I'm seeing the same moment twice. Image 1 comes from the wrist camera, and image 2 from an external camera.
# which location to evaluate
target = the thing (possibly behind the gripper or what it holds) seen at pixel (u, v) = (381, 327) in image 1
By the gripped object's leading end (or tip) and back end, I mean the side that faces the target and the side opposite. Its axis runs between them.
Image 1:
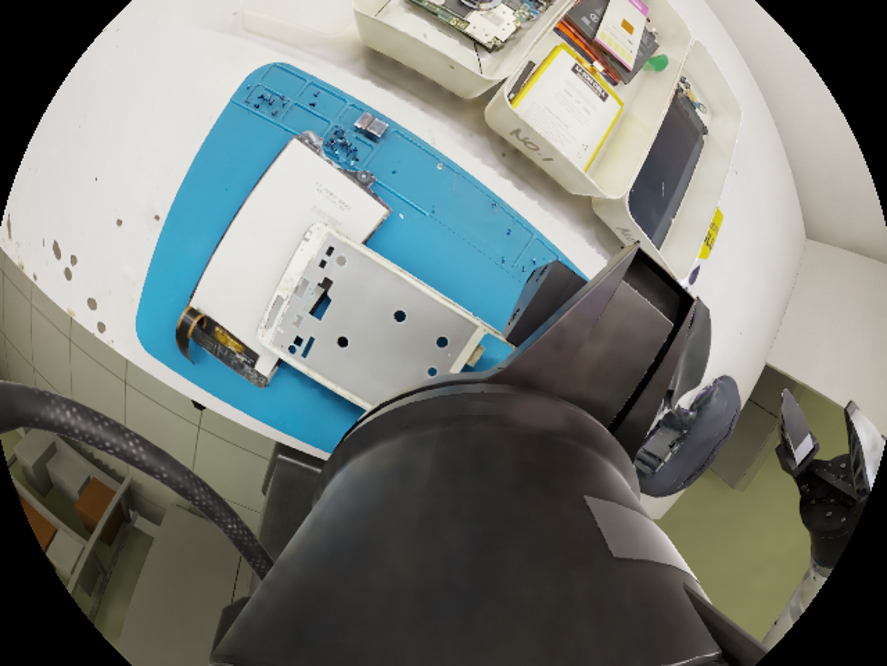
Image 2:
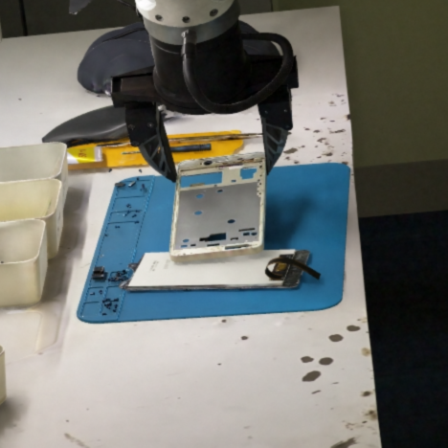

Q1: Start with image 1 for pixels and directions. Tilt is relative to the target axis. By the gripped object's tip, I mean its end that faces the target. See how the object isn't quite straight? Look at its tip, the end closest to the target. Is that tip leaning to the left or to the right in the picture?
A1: Right
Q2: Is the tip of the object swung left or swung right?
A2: It's swung right.
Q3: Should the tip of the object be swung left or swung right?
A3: It should be swung left.
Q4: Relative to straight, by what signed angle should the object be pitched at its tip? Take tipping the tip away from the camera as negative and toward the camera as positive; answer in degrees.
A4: +8.5°
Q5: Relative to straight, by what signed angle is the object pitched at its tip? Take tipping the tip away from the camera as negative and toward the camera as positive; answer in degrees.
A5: -8.5°
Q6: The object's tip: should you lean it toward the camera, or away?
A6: toward
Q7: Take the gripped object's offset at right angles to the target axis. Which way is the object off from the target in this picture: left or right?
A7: right
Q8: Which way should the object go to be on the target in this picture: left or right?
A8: left
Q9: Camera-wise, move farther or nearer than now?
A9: Nearer
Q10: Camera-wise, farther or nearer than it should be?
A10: Farther
